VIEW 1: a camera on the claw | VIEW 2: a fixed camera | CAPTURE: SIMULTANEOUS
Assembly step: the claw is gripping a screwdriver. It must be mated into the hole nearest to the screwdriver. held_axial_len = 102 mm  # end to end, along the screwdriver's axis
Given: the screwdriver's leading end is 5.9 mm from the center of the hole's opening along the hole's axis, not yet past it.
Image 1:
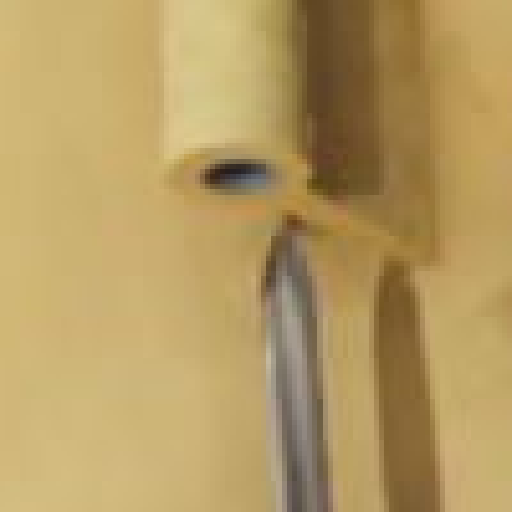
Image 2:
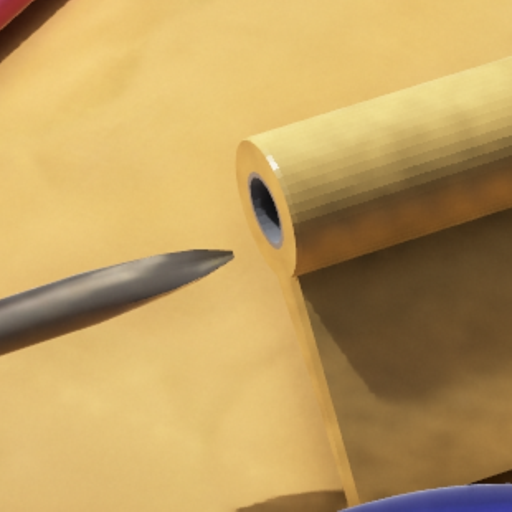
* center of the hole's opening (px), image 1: (238, 176)
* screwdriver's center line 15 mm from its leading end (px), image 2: (99, 295)
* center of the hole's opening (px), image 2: (265, 209)
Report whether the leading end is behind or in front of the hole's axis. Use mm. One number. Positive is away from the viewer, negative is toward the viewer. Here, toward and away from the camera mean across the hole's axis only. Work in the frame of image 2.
-3.2
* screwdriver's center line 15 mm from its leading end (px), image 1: (290, 357)
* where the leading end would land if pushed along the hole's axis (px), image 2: (284, 238)
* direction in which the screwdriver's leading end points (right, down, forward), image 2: [0.94, -0.26, 0.23]
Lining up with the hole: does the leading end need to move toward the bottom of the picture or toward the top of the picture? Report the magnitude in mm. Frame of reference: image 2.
3.5 mm up
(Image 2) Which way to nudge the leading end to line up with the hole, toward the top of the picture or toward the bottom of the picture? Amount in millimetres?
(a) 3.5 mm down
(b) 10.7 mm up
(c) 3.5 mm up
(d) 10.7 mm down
c
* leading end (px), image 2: (232, 254)
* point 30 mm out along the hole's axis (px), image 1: (249, 444)
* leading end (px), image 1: (285, 225)
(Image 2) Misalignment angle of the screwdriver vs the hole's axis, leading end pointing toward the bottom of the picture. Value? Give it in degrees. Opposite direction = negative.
0.6
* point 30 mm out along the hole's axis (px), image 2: (1, 292)
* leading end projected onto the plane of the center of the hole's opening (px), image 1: (282, 175)
